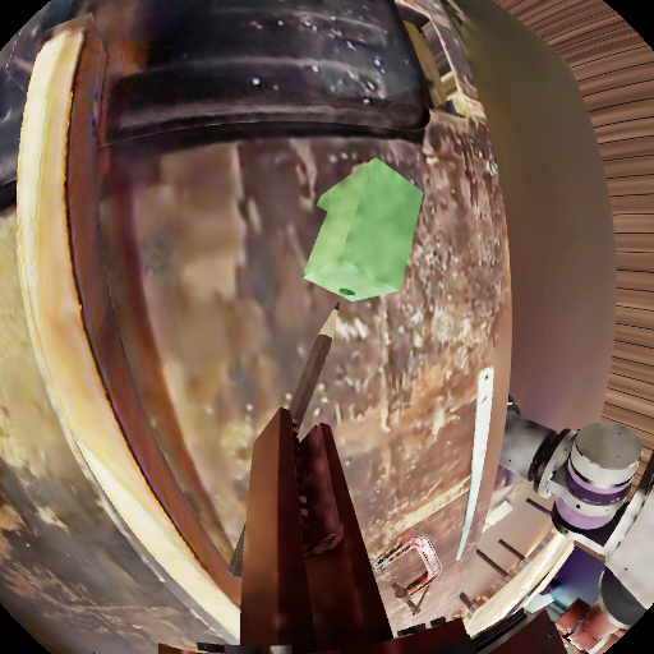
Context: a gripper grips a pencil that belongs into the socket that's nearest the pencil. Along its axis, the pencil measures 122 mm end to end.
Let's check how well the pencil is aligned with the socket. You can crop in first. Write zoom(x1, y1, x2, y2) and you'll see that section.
zoom(290, 270, 420, 400)
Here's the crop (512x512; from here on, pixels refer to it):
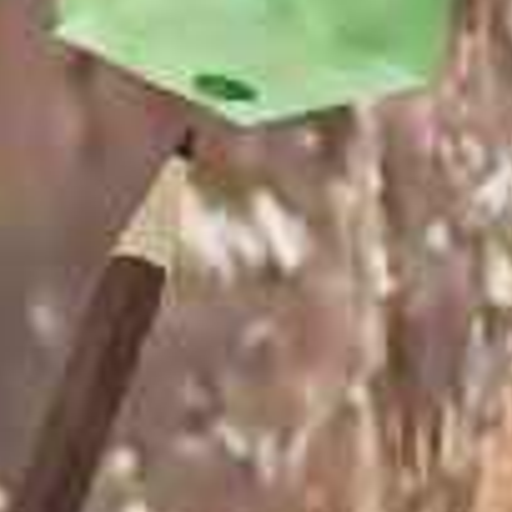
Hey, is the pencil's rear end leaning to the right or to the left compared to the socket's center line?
Left
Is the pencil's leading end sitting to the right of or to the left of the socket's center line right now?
Left
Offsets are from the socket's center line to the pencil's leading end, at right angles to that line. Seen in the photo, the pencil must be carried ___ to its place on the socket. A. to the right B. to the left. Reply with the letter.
A
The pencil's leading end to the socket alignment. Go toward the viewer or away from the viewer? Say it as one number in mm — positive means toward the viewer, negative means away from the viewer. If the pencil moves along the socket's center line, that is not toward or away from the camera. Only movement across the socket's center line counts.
-2.0
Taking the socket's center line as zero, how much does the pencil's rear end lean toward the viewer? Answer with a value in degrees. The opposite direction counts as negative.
6.3
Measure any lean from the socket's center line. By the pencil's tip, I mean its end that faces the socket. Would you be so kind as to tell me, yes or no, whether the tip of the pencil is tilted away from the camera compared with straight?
Yes
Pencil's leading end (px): (193, 128)
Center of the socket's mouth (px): (223, 88)
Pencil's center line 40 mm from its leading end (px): (55, 487)
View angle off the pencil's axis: 67.0 degrees
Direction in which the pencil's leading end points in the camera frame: [0.34, -0.89, 0.30]
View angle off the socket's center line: 70.9 degrees
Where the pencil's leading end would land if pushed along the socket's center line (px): (210, 77)
